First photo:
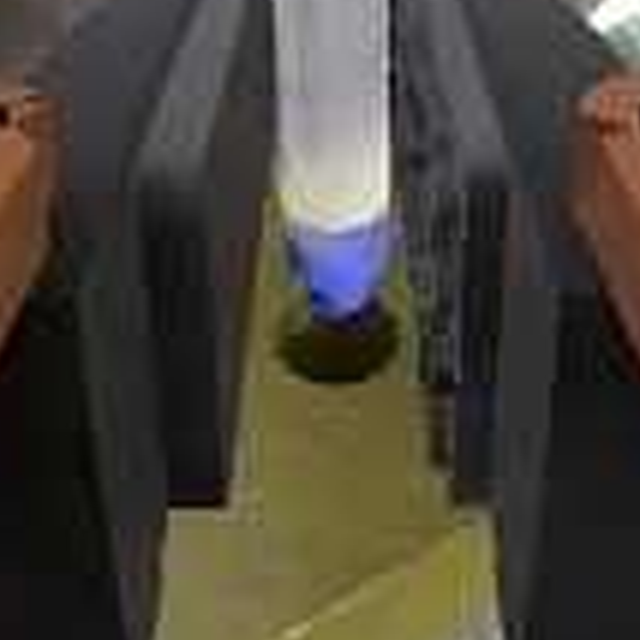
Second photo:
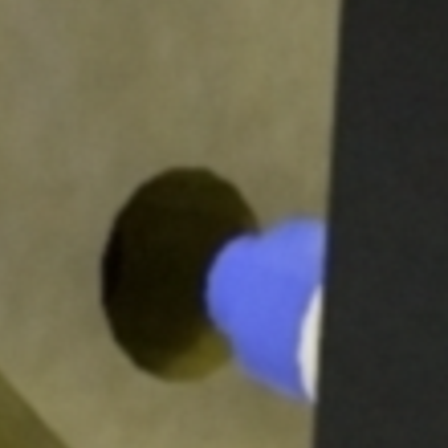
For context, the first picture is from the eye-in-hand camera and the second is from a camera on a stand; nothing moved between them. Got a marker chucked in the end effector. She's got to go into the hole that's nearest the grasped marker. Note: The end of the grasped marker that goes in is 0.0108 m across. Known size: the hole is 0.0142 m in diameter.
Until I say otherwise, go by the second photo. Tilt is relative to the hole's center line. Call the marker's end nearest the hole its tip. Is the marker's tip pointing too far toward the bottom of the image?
No

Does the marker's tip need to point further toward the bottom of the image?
Yes

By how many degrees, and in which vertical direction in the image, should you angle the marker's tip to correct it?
8° down
